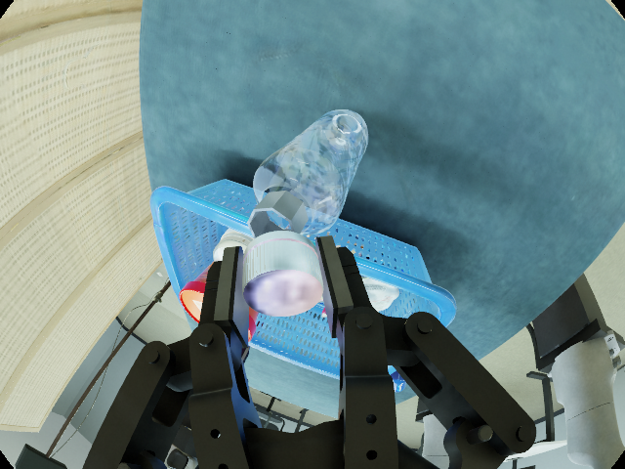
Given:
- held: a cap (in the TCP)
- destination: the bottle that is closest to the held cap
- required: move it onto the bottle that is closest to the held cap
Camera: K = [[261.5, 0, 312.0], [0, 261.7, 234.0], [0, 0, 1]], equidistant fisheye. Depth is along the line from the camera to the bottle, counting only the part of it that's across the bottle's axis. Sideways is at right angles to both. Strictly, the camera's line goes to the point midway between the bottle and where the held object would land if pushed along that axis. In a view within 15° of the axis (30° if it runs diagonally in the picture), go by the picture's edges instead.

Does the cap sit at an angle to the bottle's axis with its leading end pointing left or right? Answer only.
left
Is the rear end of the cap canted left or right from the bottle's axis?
right
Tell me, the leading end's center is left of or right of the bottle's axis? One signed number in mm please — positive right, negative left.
+10.8
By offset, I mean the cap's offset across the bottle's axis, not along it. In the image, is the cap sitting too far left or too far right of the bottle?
Right
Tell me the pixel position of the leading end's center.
(280, 259)
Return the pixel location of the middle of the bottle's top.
(271, 230)
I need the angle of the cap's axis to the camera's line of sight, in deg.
46 degrees
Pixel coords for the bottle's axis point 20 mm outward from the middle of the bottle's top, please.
(252, 257)
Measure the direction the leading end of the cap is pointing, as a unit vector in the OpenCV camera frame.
[-0.13, -0.65, 0.75]
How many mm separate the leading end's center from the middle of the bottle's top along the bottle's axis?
16.0 mm
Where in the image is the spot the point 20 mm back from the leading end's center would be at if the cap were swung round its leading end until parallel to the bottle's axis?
(260, 293)
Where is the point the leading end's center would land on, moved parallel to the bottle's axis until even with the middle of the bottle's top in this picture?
(293, 236)
